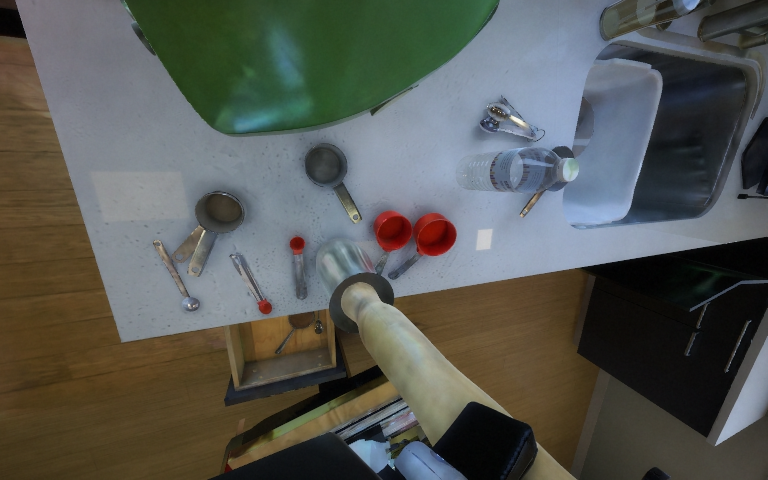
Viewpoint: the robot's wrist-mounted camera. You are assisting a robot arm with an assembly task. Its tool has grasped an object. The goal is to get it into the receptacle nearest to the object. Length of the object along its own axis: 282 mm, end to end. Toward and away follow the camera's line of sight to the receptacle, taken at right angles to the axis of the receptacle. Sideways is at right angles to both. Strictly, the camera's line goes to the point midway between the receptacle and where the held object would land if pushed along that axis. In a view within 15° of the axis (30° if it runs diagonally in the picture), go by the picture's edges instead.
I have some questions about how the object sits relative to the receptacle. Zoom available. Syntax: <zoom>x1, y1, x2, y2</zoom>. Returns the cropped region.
<zoom>260, 200, 470, 410</zoom>
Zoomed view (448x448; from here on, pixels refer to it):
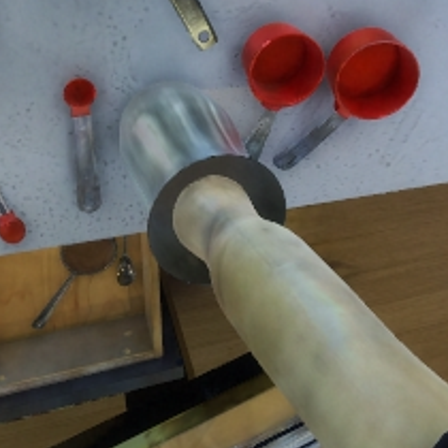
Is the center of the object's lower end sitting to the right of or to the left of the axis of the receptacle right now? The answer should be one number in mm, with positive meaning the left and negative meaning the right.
1.8
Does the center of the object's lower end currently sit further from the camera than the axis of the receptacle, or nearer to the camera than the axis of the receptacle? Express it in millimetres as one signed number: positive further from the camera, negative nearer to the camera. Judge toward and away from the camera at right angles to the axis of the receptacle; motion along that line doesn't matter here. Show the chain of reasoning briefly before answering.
Leading end at (211,214), receptacle at (219,221)
Gap along the axis ≈ 9.3 mm
Pushed straight in, it lands at (207,206)
Its miss has a component of 18.4 px nearer to the camera
Scale that way ≈ 1.56 px/mm
Offset = 18.4 / 1.56 = 11.8 mm
=> -11.8
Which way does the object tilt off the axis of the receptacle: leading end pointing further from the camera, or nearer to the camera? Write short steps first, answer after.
Leading end at (211,214)
50 mm back along its center line: (234,241)
If it were straight, that would be at (239,266)
The difference has a component of 21.9 px nearer to the camera
At about 1.84 px/mm, that's 21.9 / 1.84 = 11.9 mm
Its rear end leans asin(11.9 / 50) = 14° that way, so its leading end points further from the camera
=> further
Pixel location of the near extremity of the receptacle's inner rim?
(189,165)
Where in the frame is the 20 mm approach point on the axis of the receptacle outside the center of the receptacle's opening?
(229,239)
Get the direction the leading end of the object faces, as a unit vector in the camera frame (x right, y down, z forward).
[-0.29, -0.02, 0.96]
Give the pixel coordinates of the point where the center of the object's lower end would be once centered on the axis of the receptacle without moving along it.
(223,229)
